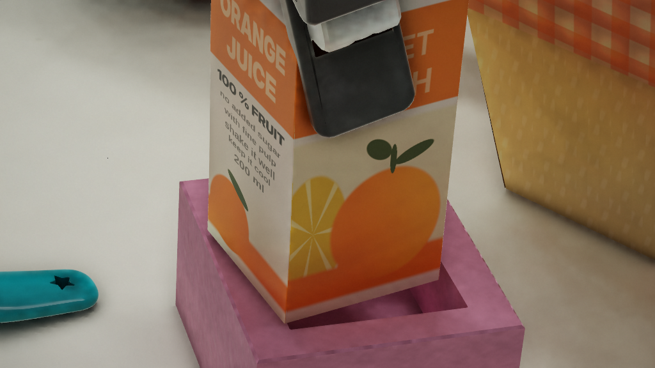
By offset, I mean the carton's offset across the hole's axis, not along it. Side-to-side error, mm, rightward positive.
-7 mm
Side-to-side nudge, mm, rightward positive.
7 mm
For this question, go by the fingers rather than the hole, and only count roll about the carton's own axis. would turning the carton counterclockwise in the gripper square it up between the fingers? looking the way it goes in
no
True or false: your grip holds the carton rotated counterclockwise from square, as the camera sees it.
True
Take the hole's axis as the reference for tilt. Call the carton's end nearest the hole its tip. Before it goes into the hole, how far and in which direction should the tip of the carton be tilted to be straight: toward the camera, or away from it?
2° toward the camera
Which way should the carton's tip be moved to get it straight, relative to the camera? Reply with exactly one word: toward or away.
toward
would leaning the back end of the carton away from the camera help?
yes
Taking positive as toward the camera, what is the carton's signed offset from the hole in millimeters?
-2 mm
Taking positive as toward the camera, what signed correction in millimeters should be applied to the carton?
+2 mm
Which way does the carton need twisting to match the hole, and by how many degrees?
Clockwise, 12°
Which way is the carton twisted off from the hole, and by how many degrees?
Counterclockwise, 12°
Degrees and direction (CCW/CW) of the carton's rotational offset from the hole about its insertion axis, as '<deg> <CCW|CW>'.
12 CCW
